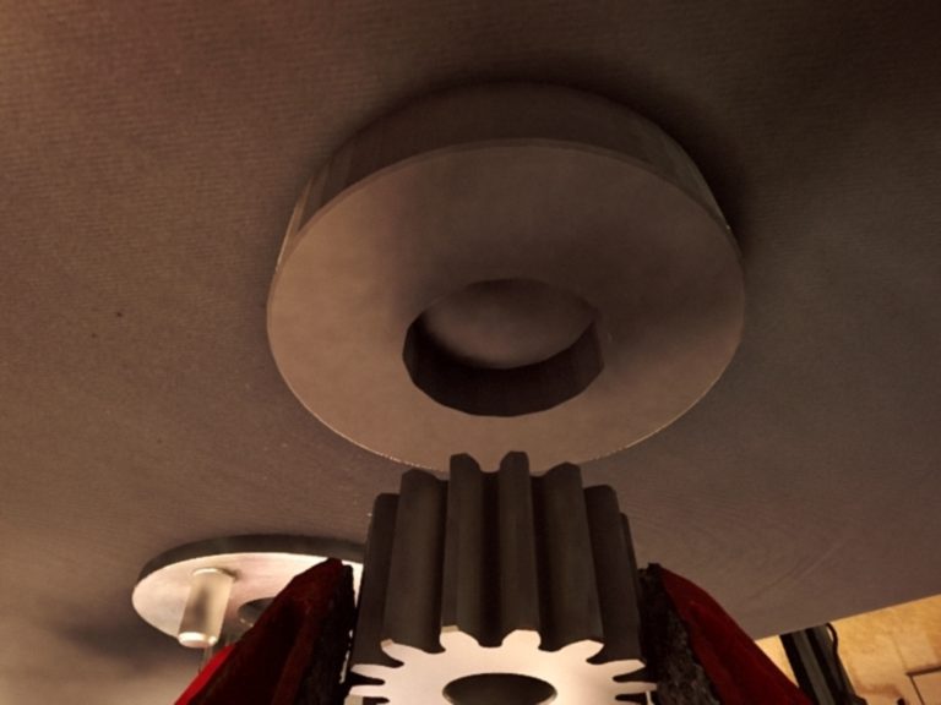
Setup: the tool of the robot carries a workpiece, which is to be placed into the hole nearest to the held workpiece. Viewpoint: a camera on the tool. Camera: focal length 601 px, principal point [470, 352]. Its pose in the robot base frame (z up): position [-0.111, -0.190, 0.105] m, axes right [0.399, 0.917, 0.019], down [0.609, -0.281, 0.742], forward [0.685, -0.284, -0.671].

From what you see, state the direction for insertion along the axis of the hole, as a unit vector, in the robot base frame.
[0.00, 0.00, -1.00]
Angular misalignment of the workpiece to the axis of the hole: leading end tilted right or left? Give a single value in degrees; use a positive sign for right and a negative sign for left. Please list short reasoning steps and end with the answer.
Leading end at [497, 528]
20 mm back along its center line: [499, 653]
If it were straight, that would be at [504, 658]
The difference has a component of 4.5 px left
At about 6.98 px/mm, that's 4.5 / 6.98 = 0.6 mm
Its tail end leans asin(0.6 / 20) = 2° that way, so its leading end points right
Answer: 2
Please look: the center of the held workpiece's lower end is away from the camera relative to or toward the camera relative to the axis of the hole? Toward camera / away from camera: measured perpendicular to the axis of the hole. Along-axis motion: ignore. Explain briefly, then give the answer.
Leading end at [497, 528], hole at [506, 356]
Gap along the axis ≈ 39.4 mm
Pushed straight in, it lands at [488, 353]
Its miss has a component of 4.2 px toward the camera
Scale that way ≈ 3.15 px/mm
Offset = 4.2 / 3.15 = 1.3 mm
Answer: toward
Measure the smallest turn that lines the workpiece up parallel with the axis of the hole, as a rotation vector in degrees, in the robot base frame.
[0, 6, 0]
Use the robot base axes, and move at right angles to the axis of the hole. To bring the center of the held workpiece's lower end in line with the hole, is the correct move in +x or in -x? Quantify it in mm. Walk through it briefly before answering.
Move right ≈ 3.8 mm, along [0.33, 0.94, 0.00]
Move away from the camera ≈ 1.3 mm, along [0.94, -0.33, 0.00]
x: 3.8 × 0.33 + 1.3 × 0.94 = 2.5 mm
Answer: +x, 2.5 mm
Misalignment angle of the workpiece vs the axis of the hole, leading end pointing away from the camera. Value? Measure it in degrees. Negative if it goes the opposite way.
5
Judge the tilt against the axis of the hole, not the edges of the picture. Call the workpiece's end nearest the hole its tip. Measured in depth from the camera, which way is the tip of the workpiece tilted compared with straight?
Away from the camera
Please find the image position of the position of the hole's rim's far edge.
[509, 417]
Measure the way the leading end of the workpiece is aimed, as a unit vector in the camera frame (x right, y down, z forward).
[0.02, -0.68, 0.74]
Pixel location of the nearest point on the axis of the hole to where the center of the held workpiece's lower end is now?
[519, 530]
